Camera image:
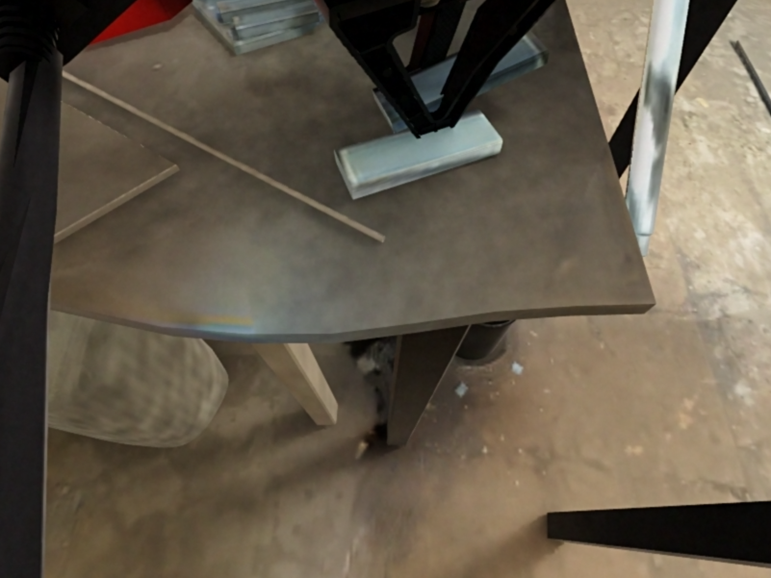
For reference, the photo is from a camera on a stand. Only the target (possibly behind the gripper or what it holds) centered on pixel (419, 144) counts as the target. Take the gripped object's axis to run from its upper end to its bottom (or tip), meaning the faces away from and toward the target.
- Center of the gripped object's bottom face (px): [460, 82]
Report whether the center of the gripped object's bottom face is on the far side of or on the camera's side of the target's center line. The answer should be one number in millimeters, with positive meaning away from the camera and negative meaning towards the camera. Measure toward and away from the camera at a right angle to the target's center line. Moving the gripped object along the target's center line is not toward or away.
+24
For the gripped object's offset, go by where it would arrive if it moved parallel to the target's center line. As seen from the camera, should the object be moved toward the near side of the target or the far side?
near
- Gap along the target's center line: 10 mm
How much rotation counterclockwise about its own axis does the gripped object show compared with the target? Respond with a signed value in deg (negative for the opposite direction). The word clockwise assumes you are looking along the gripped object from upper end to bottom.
+1
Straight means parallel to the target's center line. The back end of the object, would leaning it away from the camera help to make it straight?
Yes
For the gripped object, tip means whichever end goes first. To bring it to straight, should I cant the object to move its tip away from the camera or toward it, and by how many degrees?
Tip toward the camera, 9°
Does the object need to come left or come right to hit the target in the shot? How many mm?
Left, 12 mm
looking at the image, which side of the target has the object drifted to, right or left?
right
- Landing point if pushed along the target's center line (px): [457, 103]
